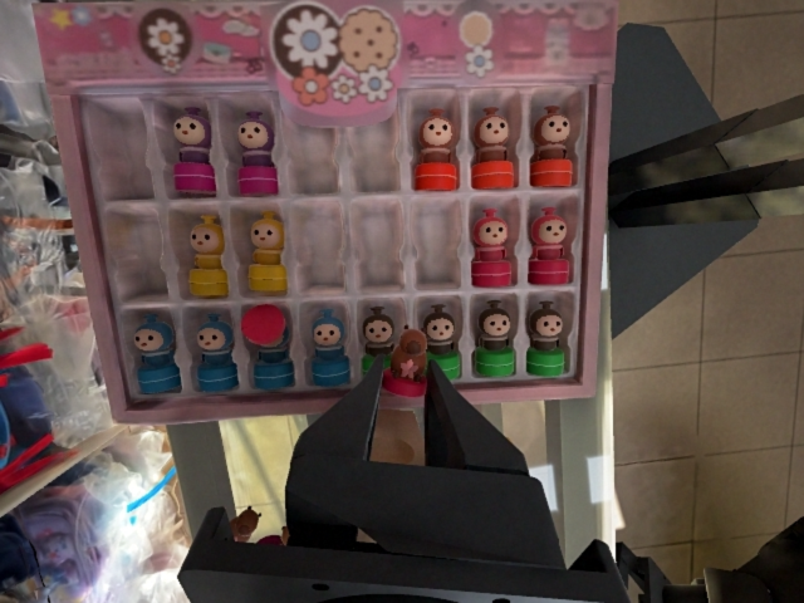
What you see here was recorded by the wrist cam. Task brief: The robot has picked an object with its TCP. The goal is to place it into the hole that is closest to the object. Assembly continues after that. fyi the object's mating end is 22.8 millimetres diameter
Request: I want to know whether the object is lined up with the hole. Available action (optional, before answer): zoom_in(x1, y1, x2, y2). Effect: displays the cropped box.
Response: zoom_in(270, 290, 500, 520)
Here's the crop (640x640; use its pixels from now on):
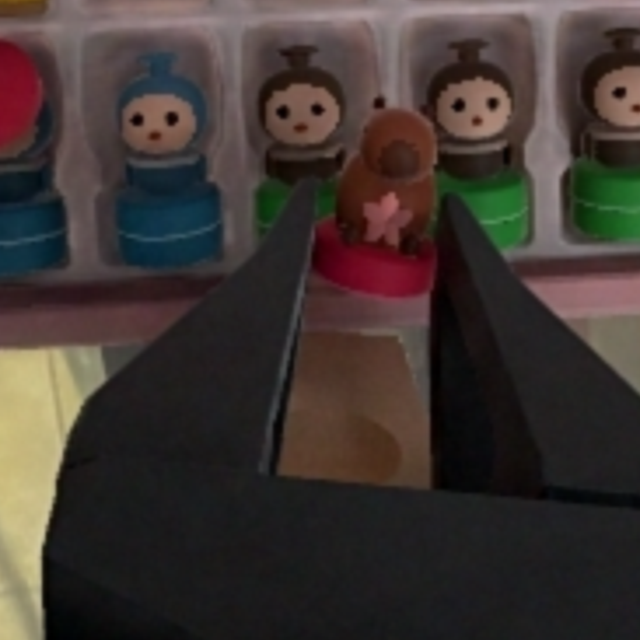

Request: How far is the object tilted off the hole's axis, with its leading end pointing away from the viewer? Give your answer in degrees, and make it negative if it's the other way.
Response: 1

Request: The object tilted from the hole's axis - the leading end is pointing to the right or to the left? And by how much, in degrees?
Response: left, 4°

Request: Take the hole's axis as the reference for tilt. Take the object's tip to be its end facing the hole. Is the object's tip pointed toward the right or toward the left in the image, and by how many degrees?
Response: Toward the left, 4°

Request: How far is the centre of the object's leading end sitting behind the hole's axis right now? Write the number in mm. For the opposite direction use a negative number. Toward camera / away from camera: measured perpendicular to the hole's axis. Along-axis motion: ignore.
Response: -2
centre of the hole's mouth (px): [330, 447]
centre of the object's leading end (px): [370, 270]
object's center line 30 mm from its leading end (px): [404, 107]
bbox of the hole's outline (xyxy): [259, 408, 402, 491]
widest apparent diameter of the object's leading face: 130 px
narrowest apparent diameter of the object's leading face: 52 px
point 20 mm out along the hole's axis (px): [344, 345]
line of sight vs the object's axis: 67°
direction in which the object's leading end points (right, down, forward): [-0.19, 0.97, 0.17]
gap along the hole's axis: 36 mm
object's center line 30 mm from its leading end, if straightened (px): [391, 105]
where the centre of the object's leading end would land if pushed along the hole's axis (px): [345, 456]
